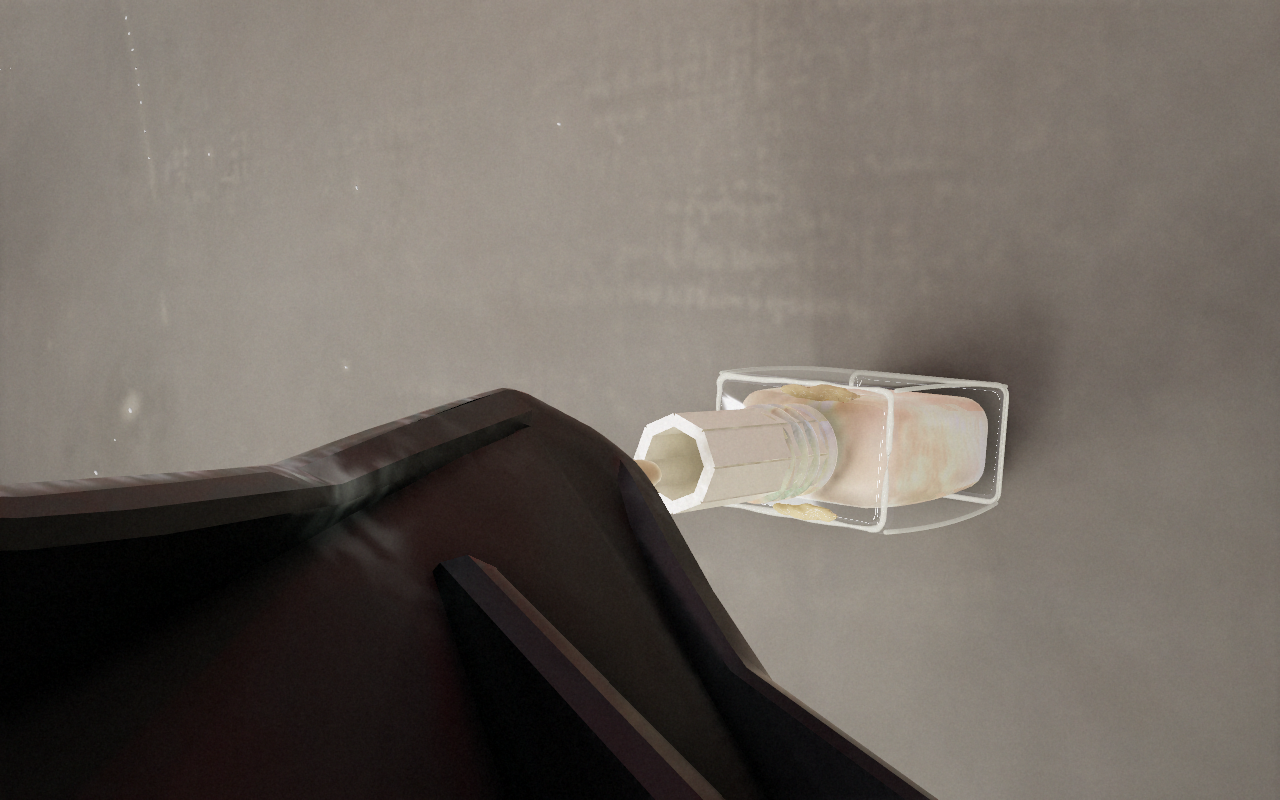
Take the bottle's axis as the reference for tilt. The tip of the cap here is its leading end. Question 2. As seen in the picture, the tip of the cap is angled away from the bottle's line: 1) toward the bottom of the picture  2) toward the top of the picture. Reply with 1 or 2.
2
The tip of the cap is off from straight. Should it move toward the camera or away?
toward
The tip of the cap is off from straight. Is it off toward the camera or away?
away
